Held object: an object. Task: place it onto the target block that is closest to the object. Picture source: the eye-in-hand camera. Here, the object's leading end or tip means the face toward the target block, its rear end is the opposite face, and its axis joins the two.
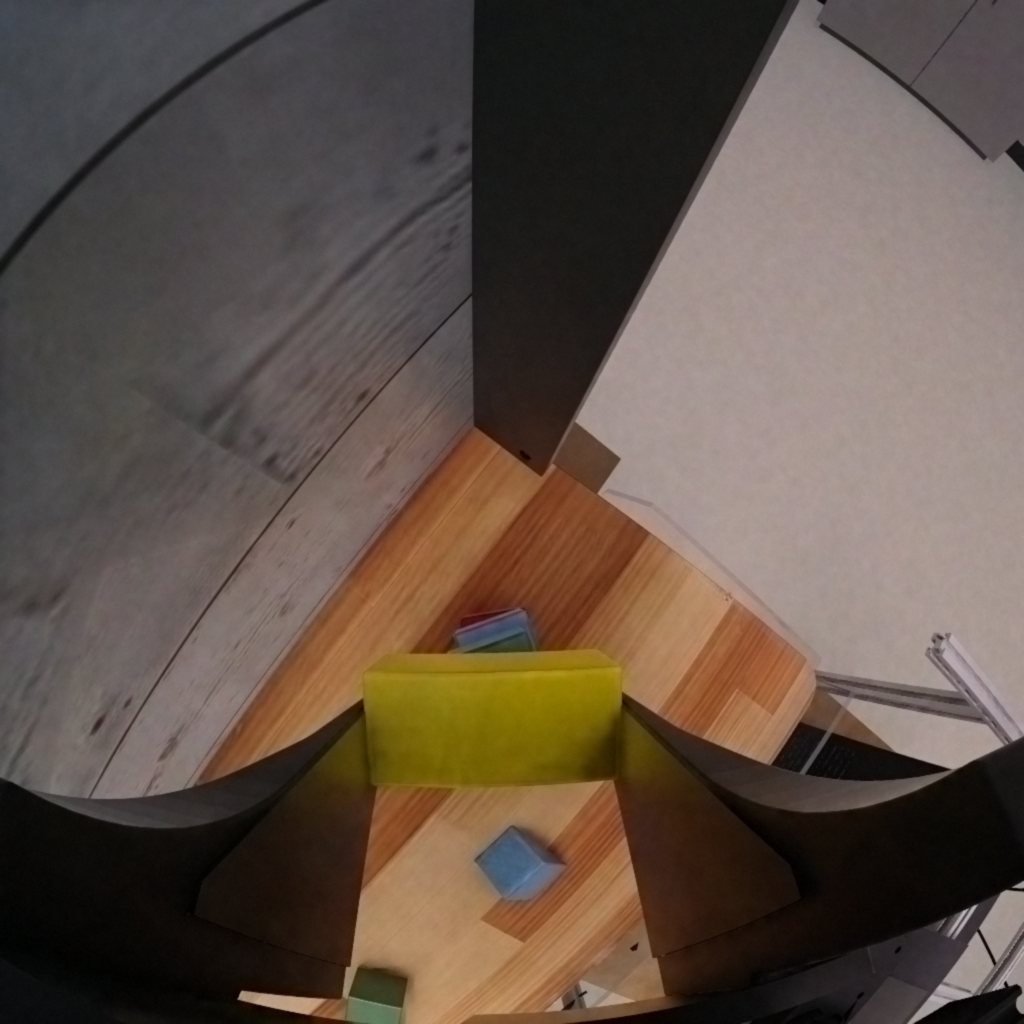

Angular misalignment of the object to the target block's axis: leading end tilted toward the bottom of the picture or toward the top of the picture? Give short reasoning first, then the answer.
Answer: Leading end at (493, 702)
20 mm back along its center line: (493, 722)
If it were straight, that would be at (495, 718)
The difference has a component of 4.1 px toward the bottom of the picture
At about 3.91 px/mm, that's 4.1 / 3.91 = 1.0 mm
Its rear end leans asin(1.0 / 20) = 3° that way, so its leading end points toward the top of the picture
=> up
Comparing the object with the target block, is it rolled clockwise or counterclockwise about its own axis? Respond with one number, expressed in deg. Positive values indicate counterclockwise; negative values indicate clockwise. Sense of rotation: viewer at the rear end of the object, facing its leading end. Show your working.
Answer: Across its leading end, its midline runs from (387, 702) to (599, 697)
Matched to the target block, that would run from (394, 733) to (593, 665)
So it's rolled about 19° clockwise
=> -19
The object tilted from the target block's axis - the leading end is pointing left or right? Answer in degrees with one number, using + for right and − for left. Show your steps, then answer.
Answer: Leading end at (493, 702)
20 mm back along its center line: (493, 722)
If it were straight, that would be at (495, 718)
The difference has a component of 2.0 px left
At about 4.12 px/mm, that's 2.0 / 4.12 = 0.5 mm
Its rear end leans asin(0.5 / 20) = 1° that way, so its leading end points right
=> 1
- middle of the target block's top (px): (499, 687)
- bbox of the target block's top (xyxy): [441, 630, 556, 742]
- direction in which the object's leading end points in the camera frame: [-0.04, 0.11, 0.99]
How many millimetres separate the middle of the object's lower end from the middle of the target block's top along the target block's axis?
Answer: Unclear from nearly end-on: about 13 to 31 mm. A look from the side would help.
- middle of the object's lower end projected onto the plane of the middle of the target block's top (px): (491, 689)
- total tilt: 3 degrees
